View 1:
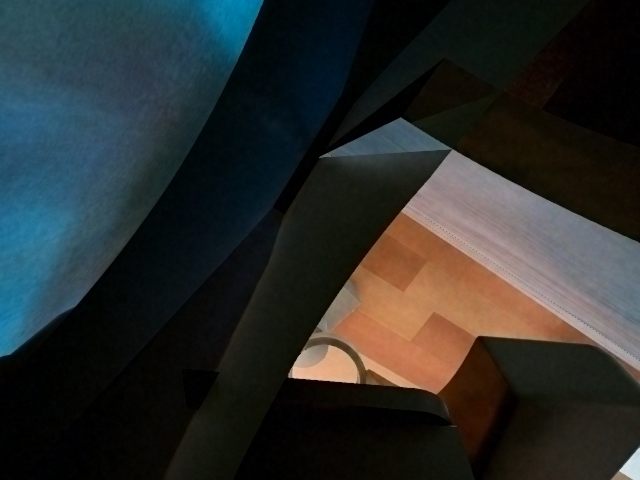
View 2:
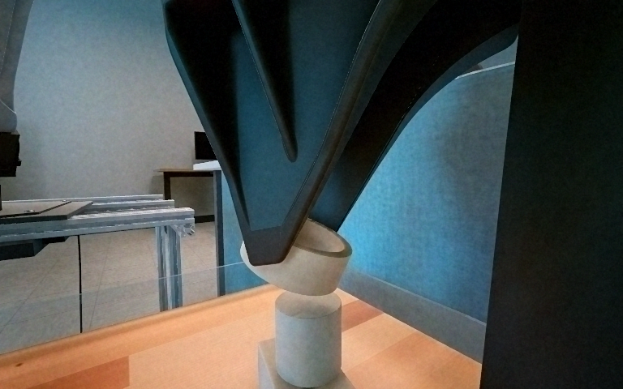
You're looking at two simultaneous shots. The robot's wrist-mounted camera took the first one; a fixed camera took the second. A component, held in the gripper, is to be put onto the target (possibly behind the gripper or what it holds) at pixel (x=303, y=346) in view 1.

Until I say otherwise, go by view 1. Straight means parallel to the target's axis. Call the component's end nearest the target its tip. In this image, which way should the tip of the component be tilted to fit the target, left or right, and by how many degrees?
Left, 3 degrees
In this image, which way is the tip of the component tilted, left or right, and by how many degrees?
Right, 3 degrees
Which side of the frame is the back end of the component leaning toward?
Left
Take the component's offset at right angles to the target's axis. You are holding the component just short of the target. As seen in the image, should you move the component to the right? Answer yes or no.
No
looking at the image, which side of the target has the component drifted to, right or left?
right
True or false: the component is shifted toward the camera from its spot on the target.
False
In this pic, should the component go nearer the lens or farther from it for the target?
Nearer
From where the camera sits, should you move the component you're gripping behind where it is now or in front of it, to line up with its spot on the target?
In front
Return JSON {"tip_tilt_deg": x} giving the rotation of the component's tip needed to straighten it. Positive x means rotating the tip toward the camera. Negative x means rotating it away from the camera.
{"tip_tilt_deg": 22}
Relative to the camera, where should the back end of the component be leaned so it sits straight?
Away from the camera
